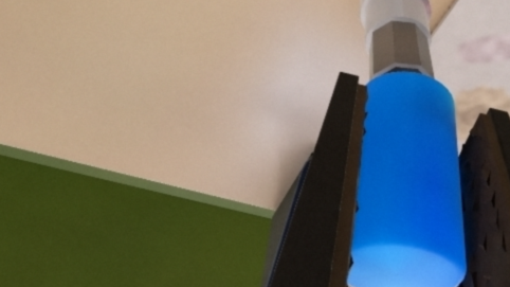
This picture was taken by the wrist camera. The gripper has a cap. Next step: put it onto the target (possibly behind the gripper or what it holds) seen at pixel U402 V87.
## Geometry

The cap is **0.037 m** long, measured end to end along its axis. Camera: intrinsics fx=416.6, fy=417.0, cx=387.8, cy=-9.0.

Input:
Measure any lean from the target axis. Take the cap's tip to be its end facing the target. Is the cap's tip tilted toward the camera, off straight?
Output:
Yes.
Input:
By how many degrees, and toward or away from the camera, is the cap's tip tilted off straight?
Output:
2 degrees, toward the camera.
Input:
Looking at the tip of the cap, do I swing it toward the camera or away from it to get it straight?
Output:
Away
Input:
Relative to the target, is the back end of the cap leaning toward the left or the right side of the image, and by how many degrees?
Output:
Toward the left side, 6 degrees
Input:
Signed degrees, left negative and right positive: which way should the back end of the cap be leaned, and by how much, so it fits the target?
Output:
+6°
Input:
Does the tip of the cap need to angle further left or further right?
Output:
Further left
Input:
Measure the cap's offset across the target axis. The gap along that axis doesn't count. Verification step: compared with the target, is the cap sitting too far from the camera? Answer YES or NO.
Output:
NO
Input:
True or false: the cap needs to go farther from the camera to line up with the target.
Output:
True
